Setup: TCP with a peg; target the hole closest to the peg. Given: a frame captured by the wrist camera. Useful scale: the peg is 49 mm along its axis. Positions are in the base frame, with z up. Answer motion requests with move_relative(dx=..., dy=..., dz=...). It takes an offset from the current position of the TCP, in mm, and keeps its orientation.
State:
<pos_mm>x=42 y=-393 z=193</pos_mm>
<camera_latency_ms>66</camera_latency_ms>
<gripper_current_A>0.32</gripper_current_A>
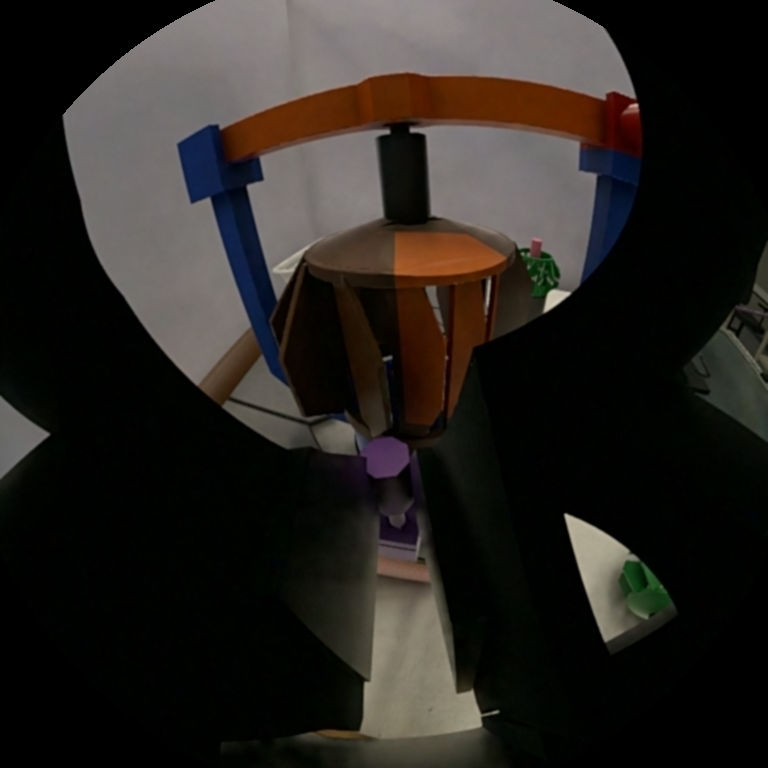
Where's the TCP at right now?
x=42 y=-393 z=193
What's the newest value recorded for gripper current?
0.32 A
